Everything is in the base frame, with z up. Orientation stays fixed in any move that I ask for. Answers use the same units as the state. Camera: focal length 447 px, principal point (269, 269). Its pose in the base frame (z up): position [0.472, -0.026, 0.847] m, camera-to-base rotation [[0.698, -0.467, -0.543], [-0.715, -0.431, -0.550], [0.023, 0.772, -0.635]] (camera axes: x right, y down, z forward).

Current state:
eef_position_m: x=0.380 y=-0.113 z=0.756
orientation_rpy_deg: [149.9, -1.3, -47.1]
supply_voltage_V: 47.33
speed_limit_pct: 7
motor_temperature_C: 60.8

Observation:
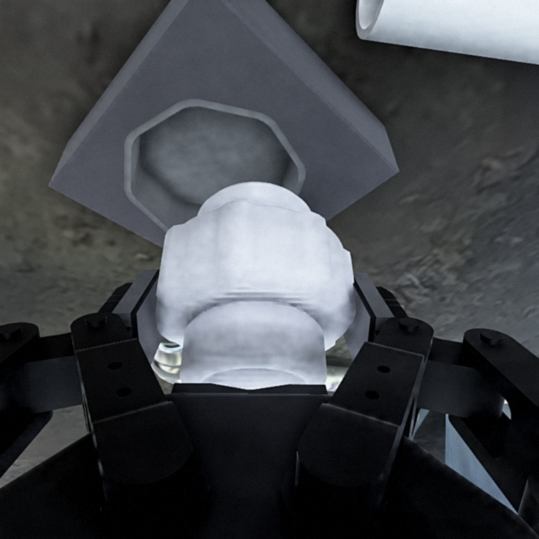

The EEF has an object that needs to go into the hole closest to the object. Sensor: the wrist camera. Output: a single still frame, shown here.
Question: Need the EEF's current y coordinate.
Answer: -0.113 m
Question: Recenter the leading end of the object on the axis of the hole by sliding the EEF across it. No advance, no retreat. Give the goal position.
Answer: x=0.367 y=-0.102 z=0.756
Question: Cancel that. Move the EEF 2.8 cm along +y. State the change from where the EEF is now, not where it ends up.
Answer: x=0.000 y=0.028 z=0.000
